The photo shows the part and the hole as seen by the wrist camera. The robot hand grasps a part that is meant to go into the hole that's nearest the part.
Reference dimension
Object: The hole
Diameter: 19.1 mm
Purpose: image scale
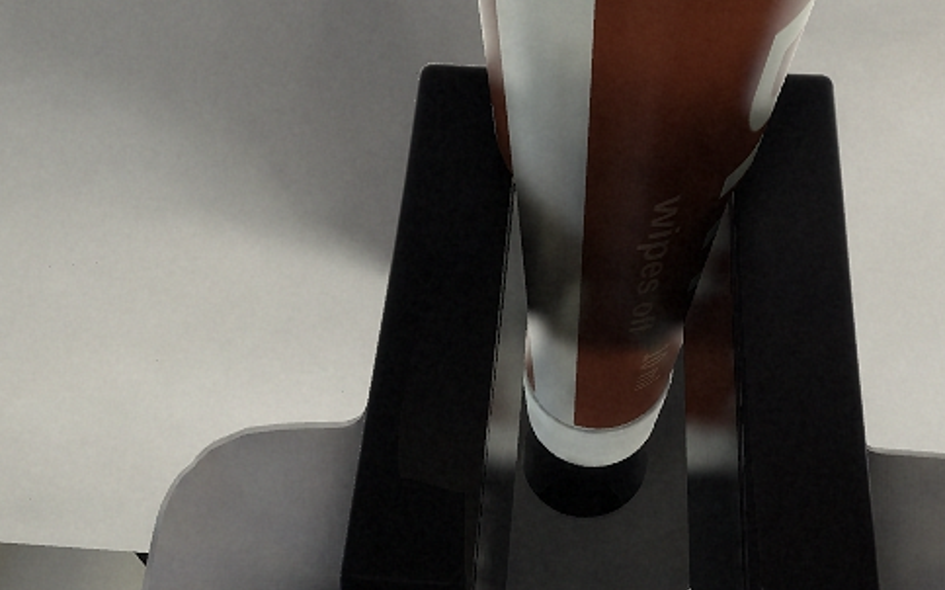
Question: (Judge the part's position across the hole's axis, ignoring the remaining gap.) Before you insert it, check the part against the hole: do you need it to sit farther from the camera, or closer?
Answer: Closer
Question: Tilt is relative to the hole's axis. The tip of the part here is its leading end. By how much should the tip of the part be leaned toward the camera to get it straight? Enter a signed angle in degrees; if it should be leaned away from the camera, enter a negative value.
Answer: 6.2°
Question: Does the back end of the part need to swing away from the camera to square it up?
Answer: Yes
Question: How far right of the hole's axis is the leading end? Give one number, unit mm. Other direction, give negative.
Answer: +0.3
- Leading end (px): (592, 404)
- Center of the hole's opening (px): (584, 456)
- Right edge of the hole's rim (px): (647, 463)
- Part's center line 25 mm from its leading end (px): (600, 336)
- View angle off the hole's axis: 20.0 deg
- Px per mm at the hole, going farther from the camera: 6.2
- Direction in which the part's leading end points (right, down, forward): [0.01, 0.24, 0.97]
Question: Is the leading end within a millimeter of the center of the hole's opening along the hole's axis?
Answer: No
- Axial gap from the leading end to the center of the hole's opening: 11.7 mm
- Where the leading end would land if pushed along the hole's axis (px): (588, 435)
